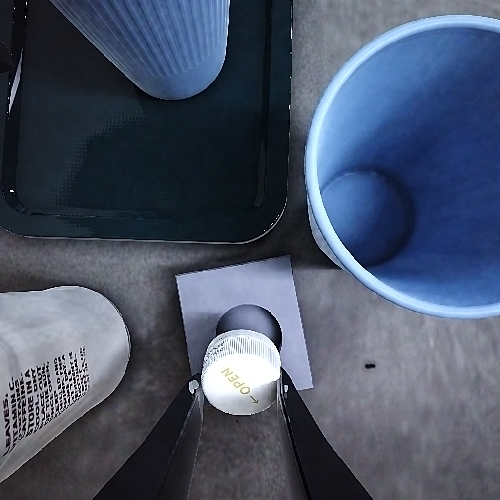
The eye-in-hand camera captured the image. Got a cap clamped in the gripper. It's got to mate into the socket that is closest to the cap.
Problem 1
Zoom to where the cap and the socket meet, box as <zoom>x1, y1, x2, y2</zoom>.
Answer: <zoom>150, 280, 300, 430</zoom>
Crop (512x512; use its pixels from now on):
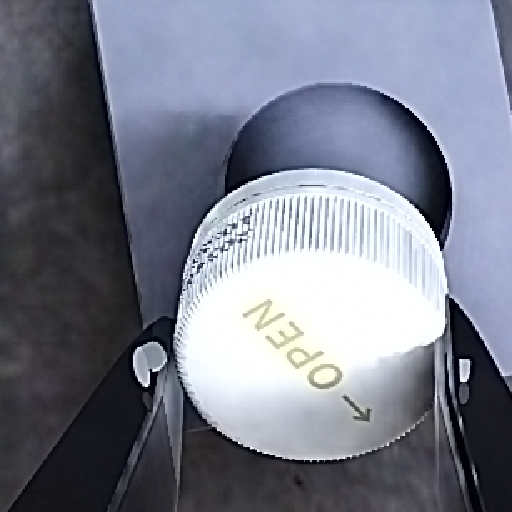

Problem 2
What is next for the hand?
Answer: Swing the cap's rear end 28° toward the top of the picture, pivoting on its leading end. Shift the cap 1.3 mm right and 4.7 mm toward the top of the picture. Then slide it straight in.
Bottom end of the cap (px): (316, 271)
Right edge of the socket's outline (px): (452, 201)
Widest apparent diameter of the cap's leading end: 255 px
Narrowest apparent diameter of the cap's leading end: 200 px
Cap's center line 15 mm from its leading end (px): (310, 364)
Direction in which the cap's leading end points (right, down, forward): [0.03, -0.42, 0.91]

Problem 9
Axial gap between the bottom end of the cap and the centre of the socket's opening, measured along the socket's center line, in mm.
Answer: Unclear when looking along the axis: probably 18 to 37 mm. A side view would settle it.
